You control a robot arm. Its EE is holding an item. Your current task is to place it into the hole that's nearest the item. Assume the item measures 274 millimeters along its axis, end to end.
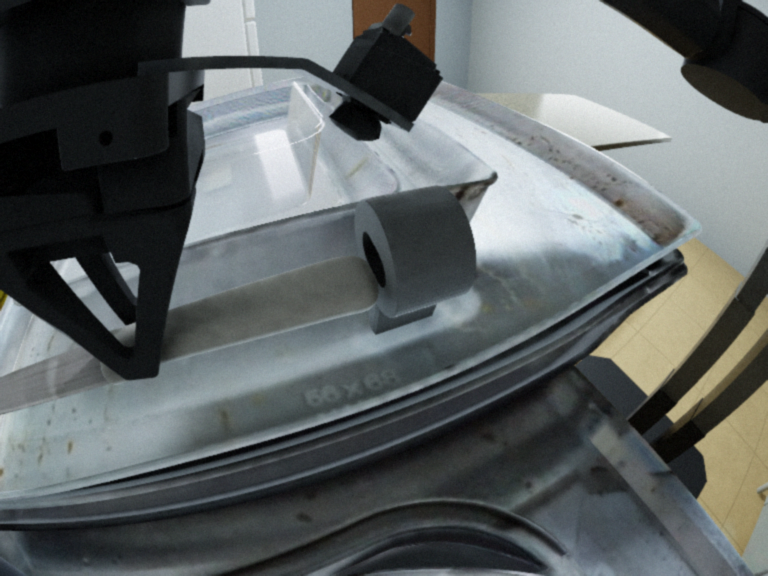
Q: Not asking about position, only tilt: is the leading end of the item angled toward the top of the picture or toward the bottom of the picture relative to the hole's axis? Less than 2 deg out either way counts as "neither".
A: neither
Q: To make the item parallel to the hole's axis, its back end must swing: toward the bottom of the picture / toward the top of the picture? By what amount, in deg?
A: up, 1 deg
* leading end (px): (373, 277)
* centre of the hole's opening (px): (373, 259)
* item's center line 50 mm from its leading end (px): (253, 312)
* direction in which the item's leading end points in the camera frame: [0.92, -0.28, 0.26]
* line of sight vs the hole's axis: 75 deg
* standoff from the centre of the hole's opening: 2.0 mm
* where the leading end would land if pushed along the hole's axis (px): (377, 276)
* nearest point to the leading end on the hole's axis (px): (368, 260)
